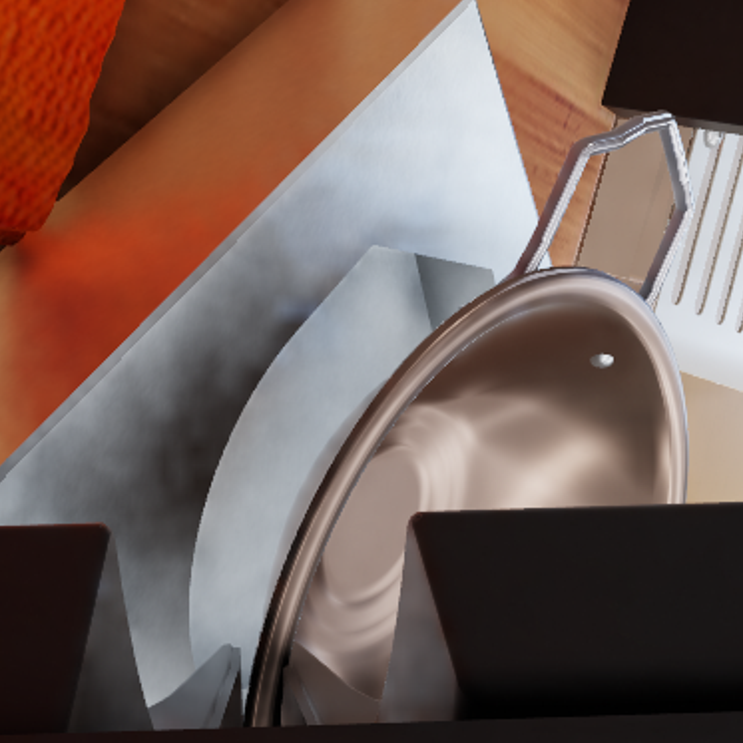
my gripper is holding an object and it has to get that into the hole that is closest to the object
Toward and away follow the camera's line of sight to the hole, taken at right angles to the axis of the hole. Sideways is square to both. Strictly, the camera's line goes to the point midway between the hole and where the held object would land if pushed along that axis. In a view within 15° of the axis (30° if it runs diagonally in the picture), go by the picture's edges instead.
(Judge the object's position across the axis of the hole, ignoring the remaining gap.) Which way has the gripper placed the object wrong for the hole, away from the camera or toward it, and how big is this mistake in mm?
Toward the camera, 4.0 mm.

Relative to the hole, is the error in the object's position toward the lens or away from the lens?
Toward the lens

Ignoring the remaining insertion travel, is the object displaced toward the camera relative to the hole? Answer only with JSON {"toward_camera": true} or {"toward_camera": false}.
{"toward_camera": true}

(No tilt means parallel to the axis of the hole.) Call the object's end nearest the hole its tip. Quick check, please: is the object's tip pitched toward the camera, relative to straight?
No

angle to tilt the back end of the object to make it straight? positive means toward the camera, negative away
-4°

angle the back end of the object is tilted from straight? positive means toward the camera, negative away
+4°

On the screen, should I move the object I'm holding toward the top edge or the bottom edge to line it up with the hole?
top

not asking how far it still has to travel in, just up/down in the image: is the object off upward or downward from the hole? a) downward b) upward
a

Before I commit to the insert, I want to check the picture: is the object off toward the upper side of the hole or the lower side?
It's off toward the lower side in the picture.
